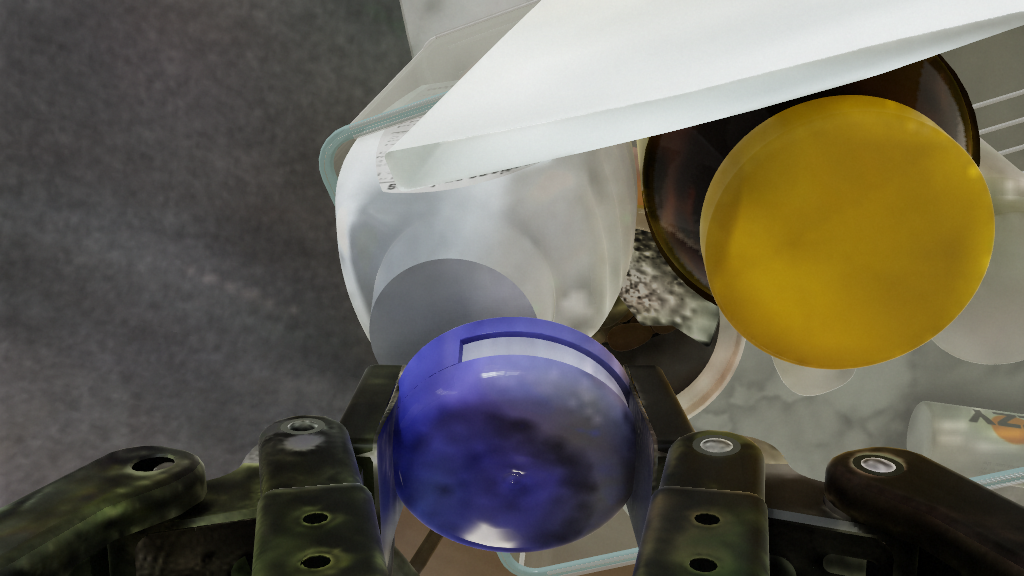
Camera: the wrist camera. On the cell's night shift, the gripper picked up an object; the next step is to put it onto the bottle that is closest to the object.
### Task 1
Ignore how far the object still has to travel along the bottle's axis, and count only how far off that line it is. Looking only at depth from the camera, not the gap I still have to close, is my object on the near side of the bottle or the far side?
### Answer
It's on the far side.
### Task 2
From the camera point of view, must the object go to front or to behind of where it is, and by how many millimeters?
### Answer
To front, 4 mm
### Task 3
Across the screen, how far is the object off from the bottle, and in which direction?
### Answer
13 mm to the right
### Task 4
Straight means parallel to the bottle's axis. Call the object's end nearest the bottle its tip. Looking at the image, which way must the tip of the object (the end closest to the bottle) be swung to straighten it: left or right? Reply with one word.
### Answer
right
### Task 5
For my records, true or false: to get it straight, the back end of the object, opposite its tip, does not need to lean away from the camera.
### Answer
True
